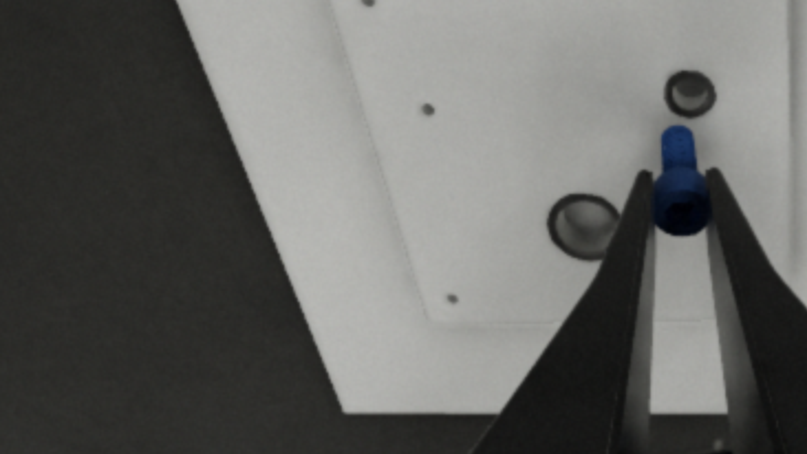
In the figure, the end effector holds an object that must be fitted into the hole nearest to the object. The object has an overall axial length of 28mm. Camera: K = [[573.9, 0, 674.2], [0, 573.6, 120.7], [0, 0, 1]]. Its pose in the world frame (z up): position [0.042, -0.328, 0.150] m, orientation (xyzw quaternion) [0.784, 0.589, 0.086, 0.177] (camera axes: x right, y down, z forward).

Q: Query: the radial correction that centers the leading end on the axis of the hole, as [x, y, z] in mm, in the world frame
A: [-8.5, 5.4, 0.0]

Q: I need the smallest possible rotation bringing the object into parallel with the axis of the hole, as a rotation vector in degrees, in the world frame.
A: [2, -10, 0]

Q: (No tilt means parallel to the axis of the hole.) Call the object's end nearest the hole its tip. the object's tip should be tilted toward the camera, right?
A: no

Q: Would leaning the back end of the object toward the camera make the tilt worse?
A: No

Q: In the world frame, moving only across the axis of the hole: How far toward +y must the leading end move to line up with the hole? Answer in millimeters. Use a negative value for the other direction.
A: 5.4

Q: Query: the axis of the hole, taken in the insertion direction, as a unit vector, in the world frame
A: [0.00, 0.00, -1.00]

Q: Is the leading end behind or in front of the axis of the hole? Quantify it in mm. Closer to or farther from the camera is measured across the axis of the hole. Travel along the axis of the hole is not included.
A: Behind, 10.0 mm

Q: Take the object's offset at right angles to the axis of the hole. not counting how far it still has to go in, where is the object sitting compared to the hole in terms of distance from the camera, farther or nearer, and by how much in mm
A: farther, 10.0 mm

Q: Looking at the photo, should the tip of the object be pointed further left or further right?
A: It should be pointed further right.

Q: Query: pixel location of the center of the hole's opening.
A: (689, 94)

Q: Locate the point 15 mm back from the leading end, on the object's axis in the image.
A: (678, 173)

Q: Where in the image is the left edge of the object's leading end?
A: (660, 136)

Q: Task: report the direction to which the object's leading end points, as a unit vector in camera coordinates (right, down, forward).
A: [-0.01, -0.52, 0.85]

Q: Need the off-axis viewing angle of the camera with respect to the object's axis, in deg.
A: 33°

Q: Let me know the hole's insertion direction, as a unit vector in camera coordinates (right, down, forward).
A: [0.07, -0.38, 0.92]

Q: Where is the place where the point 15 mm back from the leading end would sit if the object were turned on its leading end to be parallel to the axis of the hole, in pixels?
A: (672, 164)

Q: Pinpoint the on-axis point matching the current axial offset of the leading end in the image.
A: (688, 101)

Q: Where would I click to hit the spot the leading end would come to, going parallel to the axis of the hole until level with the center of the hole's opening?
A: (678, 130)
